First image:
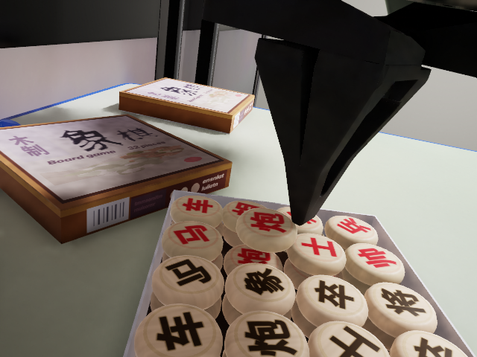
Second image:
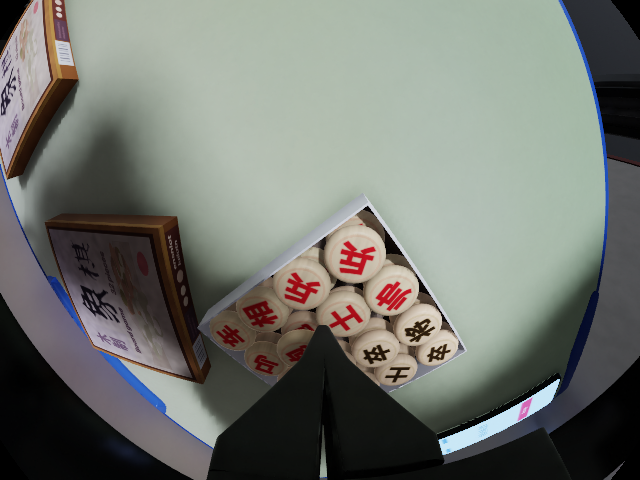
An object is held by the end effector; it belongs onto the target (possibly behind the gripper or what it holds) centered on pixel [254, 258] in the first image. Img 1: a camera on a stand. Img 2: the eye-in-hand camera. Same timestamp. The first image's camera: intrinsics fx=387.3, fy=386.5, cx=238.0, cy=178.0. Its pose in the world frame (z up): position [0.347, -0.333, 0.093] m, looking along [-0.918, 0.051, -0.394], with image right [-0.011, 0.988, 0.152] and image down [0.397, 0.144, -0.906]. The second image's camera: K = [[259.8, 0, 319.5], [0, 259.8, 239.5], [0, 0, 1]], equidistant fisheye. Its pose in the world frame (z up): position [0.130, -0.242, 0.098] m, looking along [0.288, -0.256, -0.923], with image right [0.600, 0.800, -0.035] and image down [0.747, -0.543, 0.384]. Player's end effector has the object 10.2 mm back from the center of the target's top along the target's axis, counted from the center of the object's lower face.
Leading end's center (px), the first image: (265, 236)
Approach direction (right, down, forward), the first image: [-0.15, 0.91, 0.39]
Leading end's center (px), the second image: (304, 344)
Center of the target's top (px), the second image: (304, 336)
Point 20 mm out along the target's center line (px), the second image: (301, 363)
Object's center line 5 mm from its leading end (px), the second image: (303, 351)
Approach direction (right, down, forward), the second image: [0.03, -0.38, 0.92]
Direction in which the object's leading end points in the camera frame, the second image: [0.01, -0.45, 0.89]
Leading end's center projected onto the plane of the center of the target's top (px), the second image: (305, 331)
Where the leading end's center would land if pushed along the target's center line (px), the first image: (261, 255)
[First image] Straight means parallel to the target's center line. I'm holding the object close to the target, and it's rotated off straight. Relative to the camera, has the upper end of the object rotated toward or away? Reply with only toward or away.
toward
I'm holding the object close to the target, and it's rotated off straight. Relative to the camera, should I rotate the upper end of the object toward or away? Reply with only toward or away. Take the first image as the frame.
away
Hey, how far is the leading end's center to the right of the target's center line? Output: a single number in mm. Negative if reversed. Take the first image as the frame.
2.6
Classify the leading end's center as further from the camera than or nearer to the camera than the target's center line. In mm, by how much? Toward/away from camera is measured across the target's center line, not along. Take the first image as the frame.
Further, 3.0 mm
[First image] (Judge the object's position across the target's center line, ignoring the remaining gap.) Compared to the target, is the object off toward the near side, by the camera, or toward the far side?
Toward the far side, 3.0 mm.
